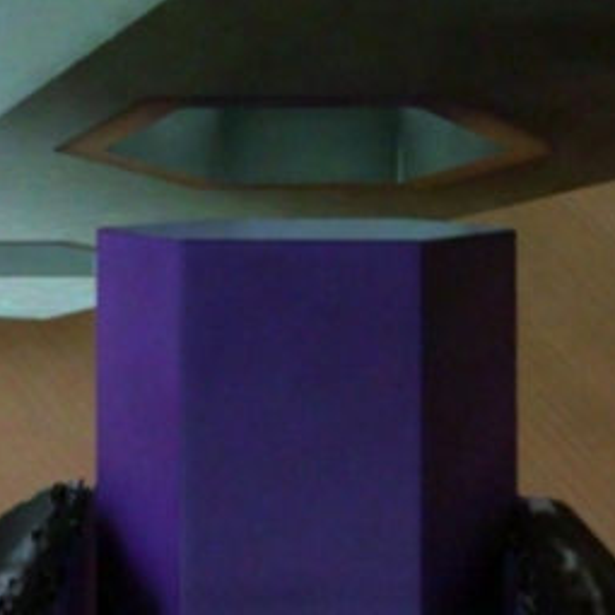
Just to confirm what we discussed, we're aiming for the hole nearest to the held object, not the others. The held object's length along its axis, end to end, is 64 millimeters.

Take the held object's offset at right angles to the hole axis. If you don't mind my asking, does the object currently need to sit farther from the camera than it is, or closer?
farther
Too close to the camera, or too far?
Too close.
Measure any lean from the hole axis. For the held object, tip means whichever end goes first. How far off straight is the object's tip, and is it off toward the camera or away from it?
12°, toward the camera
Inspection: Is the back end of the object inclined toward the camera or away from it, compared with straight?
The back end is inclined 12° away from the camera.
